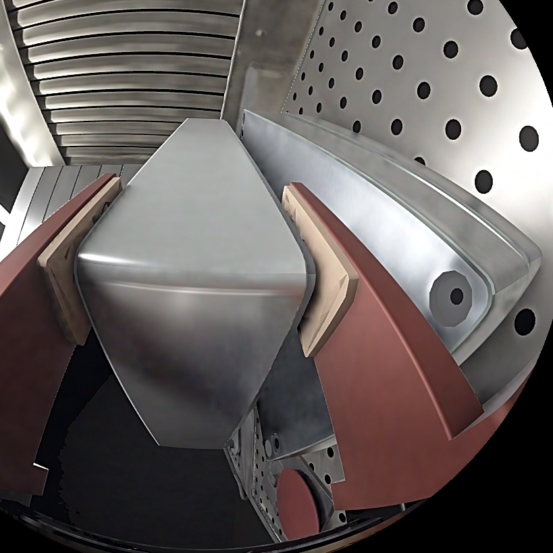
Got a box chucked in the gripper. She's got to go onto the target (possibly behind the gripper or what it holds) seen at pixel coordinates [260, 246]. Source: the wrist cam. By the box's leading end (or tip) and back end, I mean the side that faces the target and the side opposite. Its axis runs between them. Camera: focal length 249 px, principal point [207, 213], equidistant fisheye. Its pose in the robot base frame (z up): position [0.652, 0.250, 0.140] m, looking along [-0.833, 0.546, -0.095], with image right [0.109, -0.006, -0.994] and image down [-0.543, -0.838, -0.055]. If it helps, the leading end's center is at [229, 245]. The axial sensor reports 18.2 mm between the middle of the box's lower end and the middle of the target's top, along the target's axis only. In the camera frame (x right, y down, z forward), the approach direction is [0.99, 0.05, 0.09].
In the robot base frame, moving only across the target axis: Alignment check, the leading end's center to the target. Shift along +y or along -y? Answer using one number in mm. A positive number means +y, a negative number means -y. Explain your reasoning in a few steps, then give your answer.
Move toward the bottom of the picture ≈ 0.2 mm, along [-0.44, -0.90, 0.00]
Move to the far side ≈ -20.4 mm, along [-0.90, 0.44, 0.00]
y: 0.2 × -0.9 + -20.4 × 0.44 = -9.2 mm
Final answer: -9.2
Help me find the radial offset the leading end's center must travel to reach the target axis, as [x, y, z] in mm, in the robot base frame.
[18.2, -9.1, 0.0]
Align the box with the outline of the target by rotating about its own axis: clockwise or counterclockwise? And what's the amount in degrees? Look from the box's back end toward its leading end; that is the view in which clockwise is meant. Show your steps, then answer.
Across its leading end, its midline runs from [220, 313] to [239, 139]
Matched to the target, that would run from [220, 311] to [240, 140]
So it's rolled about 2° counterclockwise
Final answer: 2 degrees clockwise
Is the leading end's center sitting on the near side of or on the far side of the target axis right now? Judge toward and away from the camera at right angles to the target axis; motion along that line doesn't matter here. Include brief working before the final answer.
Leading end at [229, 245], target at [260, 246]
Gap along the axis ≈ 18.2 mm
Pushed straight on, it lands at [252, 246]
Its miss has a component of 8.2 px to the far side
Scale that way ≈ 0.4 px/mm
Offset = 8.2 / 0.4 = 20.5 mm
Final answer: Far side
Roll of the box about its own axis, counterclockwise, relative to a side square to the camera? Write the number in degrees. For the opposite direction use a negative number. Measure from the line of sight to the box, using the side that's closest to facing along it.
-34
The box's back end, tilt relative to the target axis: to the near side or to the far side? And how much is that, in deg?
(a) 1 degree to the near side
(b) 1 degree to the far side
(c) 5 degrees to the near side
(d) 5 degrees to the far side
d
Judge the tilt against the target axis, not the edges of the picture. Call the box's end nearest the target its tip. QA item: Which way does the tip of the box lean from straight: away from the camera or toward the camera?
The tip leans 5° toward the camera.
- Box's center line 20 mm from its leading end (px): [202, 244]
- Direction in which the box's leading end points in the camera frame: [1.00, 0.05, 0.02]
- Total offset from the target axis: 20.4 mm
